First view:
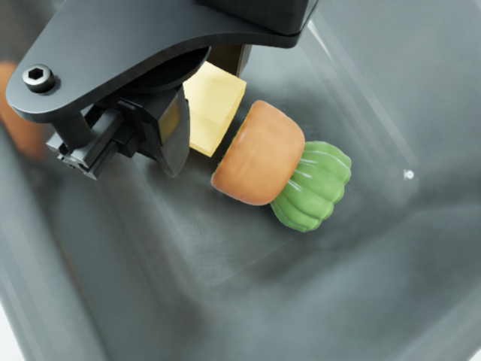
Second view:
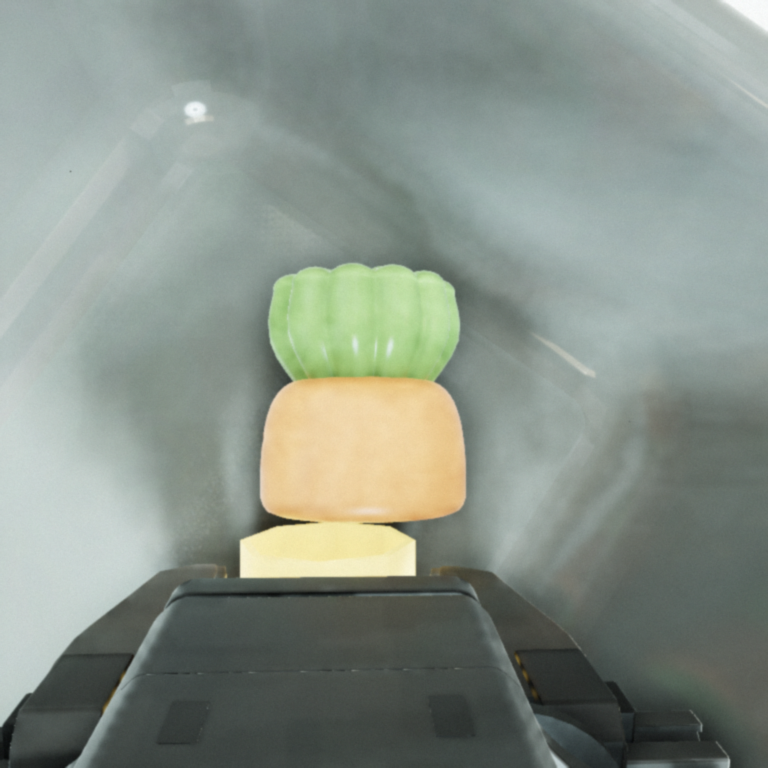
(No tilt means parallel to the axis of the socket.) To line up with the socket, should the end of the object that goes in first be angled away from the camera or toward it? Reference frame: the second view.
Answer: away

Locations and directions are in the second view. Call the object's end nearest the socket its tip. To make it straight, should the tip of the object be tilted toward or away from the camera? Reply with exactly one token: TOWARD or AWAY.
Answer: AWAY

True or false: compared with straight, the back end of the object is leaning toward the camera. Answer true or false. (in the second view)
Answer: false

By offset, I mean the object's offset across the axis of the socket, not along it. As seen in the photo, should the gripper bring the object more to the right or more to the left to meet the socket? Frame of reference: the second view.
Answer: It should bring it more to the right.
